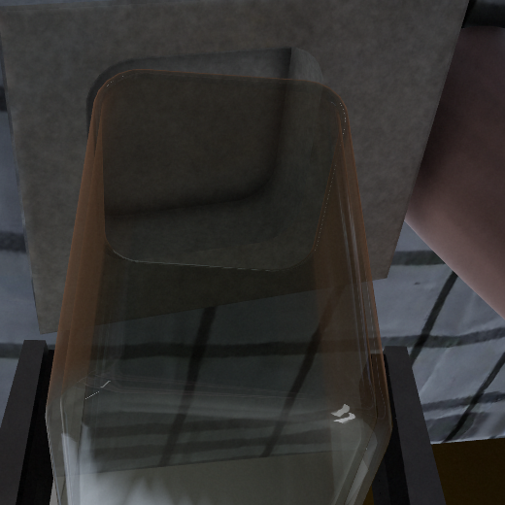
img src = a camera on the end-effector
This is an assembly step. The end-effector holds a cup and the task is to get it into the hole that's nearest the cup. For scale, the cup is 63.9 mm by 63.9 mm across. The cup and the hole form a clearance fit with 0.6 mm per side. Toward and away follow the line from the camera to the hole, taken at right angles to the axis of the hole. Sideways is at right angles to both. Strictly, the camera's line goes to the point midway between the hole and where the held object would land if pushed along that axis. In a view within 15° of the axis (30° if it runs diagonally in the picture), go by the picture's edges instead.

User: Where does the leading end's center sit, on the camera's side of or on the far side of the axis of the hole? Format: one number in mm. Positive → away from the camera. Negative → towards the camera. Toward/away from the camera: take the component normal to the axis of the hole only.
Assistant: -1.3
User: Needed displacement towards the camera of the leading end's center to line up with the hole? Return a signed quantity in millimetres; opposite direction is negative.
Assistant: -1.3
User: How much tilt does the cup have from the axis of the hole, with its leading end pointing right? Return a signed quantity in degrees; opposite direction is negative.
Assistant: 16
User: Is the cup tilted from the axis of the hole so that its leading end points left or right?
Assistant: right
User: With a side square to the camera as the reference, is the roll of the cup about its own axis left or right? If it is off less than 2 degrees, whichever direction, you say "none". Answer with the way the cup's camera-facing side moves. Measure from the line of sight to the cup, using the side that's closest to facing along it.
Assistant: right
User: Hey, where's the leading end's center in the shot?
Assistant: (214, 181)
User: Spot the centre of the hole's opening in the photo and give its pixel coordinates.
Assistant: (204, 161)
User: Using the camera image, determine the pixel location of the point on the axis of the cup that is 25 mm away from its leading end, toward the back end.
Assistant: (214, 242)
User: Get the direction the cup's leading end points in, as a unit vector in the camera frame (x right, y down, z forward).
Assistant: [0.02, -0.68, 0.74]
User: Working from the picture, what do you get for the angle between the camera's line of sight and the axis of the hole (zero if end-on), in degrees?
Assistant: 37
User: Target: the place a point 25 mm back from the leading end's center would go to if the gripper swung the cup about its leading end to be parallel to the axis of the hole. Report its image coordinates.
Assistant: (244, 238)
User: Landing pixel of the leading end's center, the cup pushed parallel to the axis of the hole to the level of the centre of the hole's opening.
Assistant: (202, 158)
